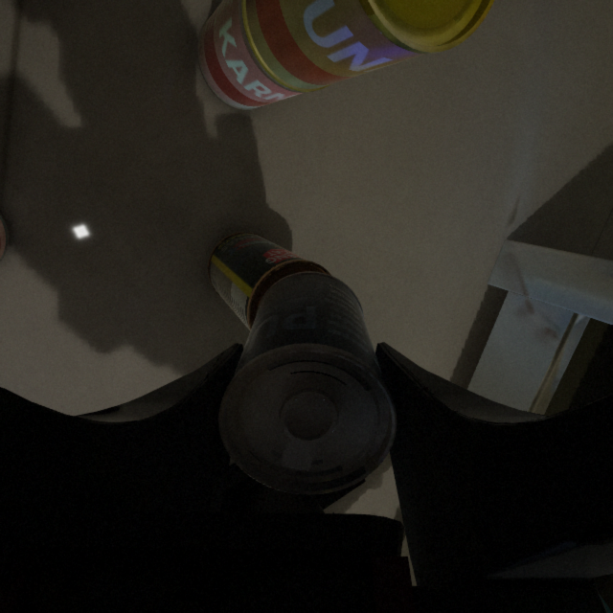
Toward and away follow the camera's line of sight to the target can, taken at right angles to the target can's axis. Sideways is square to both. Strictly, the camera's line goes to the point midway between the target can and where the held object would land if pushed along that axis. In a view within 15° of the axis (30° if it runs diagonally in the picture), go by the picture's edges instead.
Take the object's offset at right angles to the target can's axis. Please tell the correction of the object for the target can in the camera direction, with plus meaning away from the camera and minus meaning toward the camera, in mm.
-2.0 mm

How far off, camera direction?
2.0 mm too far from the camera.

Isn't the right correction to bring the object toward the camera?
Yes

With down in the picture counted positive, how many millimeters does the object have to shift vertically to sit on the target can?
-1.3 mm

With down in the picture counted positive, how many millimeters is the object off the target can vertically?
1.3 mm

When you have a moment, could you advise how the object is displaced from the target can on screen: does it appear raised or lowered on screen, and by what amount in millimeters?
Lowered, 1.3 mm

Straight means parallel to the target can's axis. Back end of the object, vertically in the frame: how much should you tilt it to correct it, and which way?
18°, up

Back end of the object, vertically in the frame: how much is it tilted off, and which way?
18°, down

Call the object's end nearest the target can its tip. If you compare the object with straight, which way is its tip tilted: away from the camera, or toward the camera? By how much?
Away from the camera, 22 degrees
